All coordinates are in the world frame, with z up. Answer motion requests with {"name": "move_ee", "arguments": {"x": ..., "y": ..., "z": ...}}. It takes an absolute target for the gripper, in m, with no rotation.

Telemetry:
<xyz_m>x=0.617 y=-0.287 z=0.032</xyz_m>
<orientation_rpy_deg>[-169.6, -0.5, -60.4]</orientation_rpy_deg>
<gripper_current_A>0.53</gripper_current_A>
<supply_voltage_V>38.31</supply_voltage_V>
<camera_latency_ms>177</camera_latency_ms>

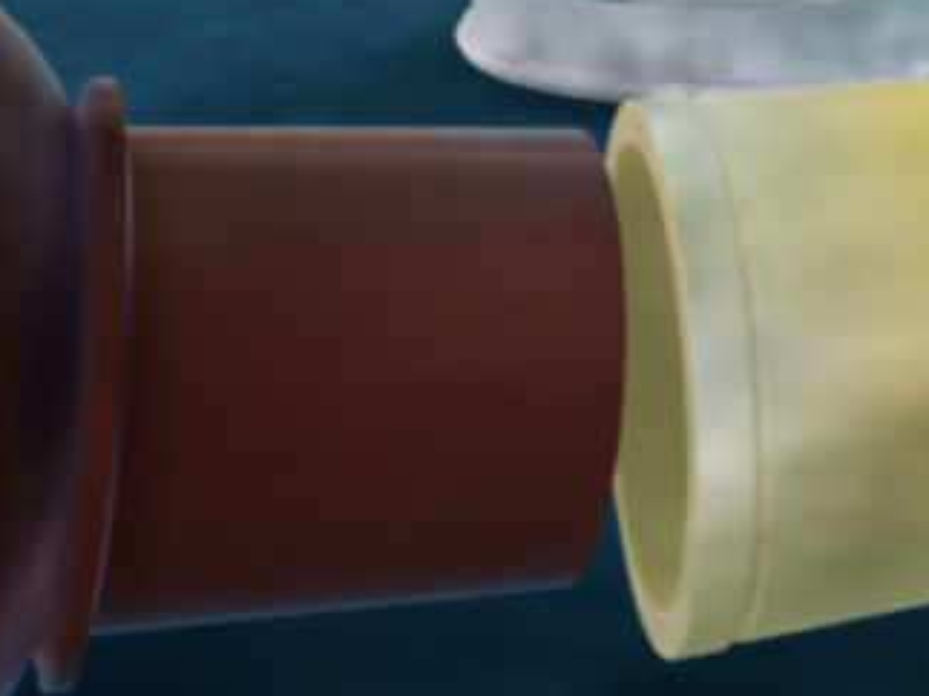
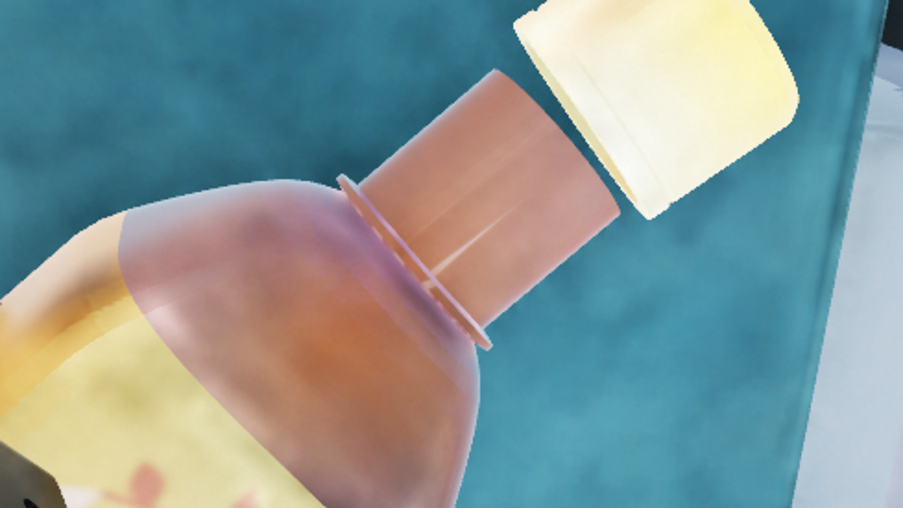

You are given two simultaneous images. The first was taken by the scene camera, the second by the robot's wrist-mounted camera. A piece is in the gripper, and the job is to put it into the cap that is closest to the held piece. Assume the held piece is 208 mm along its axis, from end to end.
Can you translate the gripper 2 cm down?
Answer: {"name": "move_ee", "arguments": {"x": 0.617, "y": -0.287, "z": 0.012}}
